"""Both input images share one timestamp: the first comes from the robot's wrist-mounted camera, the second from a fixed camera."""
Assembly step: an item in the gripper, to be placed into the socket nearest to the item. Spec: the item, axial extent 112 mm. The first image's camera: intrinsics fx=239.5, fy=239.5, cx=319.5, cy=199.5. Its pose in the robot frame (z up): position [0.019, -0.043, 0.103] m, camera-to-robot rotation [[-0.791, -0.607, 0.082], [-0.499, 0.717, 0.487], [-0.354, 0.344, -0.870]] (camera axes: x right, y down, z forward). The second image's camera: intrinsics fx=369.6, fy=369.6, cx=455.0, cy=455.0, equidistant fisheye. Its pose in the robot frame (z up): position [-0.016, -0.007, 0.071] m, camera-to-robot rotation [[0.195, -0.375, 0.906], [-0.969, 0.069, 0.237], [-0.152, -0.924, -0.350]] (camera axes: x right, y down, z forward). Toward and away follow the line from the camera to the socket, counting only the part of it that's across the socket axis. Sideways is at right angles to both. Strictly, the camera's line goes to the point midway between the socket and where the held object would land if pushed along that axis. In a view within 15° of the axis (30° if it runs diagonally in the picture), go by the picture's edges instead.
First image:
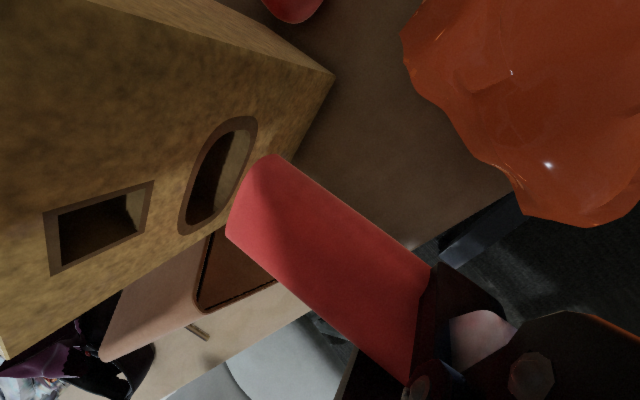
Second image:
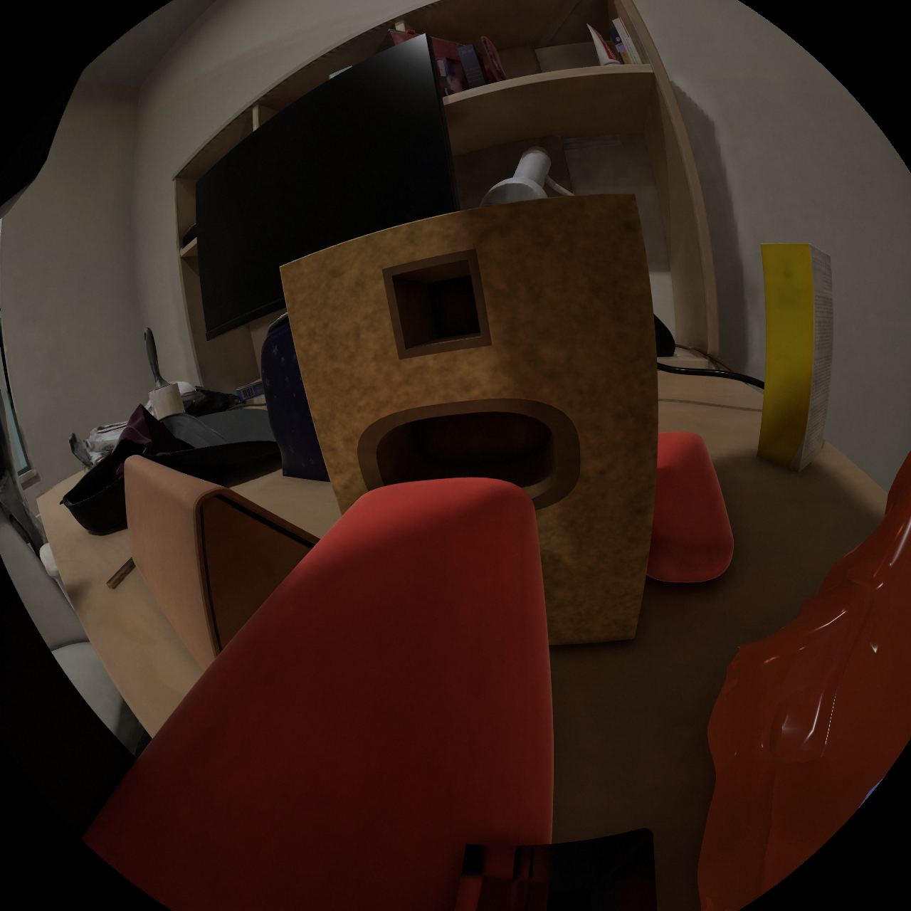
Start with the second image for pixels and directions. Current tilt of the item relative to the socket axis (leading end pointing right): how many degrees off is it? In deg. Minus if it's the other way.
-1
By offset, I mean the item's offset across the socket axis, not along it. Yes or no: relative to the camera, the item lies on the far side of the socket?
Yes
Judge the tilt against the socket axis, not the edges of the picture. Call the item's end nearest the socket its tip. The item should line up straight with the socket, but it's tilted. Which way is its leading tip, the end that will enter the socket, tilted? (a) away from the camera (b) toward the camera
a
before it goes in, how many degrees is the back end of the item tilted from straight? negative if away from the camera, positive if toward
+6°
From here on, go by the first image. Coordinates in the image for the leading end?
[252, 198]
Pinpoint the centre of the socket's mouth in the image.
[218, 181]
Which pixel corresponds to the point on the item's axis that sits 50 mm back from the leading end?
[355, 279]
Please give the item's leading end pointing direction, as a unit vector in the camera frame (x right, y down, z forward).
[-0.79, -0.58, 0.18]
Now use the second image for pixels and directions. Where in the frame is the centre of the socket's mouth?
[463, 463]
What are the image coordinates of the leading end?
[440, 527]
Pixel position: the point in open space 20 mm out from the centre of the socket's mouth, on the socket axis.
[443, 508]
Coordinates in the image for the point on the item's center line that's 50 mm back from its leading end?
[358, 736]
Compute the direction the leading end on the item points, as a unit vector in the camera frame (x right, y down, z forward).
[0.14, -0.30, 0.94]
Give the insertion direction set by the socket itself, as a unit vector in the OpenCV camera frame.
[0.19, -0.38, 0.91]
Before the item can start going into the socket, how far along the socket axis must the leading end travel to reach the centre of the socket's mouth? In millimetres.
10 mm
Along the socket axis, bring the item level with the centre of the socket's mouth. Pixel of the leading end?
[449, 504]
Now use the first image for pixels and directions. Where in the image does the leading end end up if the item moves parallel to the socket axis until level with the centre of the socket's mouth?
[233, 183]
